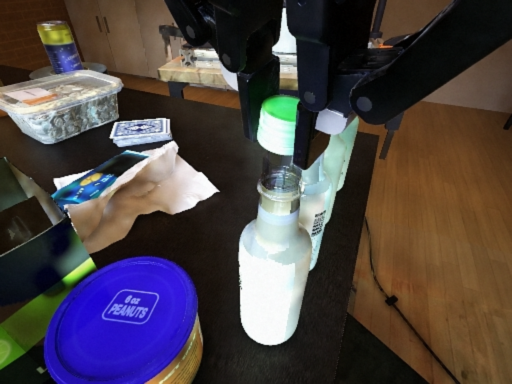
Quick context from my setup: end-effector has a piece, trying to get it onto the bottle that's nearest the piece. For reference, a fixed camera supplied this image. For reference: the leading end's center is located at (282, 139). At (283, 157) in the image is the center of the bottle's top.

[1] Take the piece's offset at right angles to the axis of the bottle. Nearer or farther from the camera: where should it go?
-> nearer
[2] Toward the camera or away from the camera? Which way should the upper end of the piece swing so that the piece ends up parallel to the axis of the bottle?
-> Away
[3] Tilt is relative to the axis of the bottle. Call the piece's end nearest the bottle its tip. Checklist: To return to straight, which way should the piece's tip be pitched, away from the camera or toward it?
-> The tip should be pitched 5° toward the camera.
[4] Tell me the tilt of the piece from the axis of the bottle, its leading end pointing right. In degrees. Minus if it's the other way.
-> -6
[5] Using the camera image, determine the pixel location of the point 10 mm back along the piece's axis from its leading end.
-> (286, 122)
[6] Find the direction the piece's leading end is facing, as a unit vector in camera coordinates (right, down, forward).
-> [-0.12, 0.71, 0.69]
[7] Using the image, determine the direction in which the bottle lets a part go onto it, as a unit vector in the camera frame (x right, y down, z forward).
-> [-0.02, 0.79, 0.62]
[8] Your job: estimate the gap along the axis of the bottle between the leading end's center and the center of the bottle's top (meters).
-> 0.0074
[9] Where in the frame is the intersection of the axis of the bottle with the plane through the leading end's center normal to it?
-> (284, 143)
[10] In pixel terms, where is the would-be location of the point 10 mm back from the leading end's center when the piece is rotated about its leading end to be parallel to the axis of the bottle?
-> (284, 120)
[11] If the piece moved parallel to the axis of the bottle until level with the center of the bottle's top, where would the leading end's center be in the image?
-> (281, 153)
